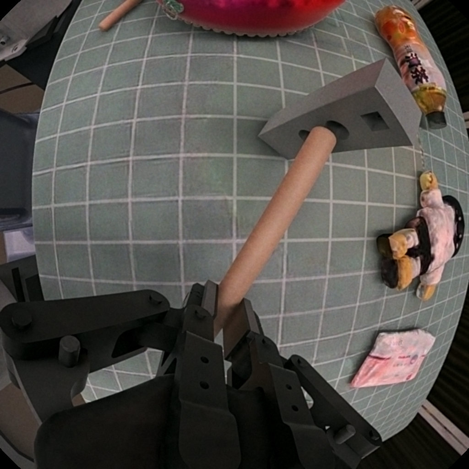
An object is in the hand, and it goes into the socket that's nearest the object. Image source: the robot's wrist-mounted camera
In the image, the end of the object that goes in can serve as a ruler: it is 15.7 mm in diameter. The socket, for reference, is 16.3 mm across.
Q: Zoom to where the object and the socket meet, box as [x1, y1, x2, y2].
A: [260, 90, 370, 200]
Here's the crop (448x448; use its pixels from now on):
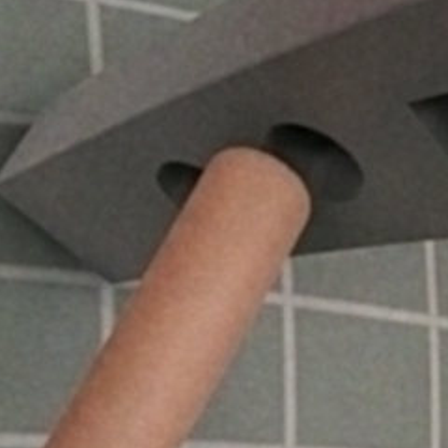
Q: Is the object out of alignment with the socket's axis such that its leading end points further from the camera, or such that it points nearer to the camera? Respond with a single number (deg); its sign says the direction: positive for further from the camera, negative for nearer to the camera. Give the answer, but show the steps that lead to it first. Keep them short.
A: Leading end at (268, 173)
30 mm back along its center line: (172, 343)
If it were straight, that would be at (174, 337)
The difference has a component of 7.4 px further from the camera
At about 2.66 px/mm, that's 7.4 / 2.66 = 2.8 mm
Its rear end leans asin(2.8 / 30) = 5° that way, so its leading end points nearer to the camera
Answer: -5
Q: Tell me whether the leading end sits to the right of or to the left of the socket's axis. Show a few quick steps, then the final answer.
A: Leading end at (268, 173), socket at (312, 163)
Gap along the axis ≈ 5.8 mm
Pushed straight in, it lands at (283, 145)
Its miss has a component of 33.7 px to the left
Scale that way ≈ 7.01 px/mm
Offset = 33.7 / 7.01 = 4.8 mm
Answer: Left
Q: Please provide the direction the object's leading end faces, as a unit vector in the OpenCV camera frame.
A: [0.51, -0.85, -0.12]
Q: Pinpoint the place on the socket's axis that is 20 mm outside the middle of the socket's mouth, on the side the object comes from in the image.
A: (256, 265)
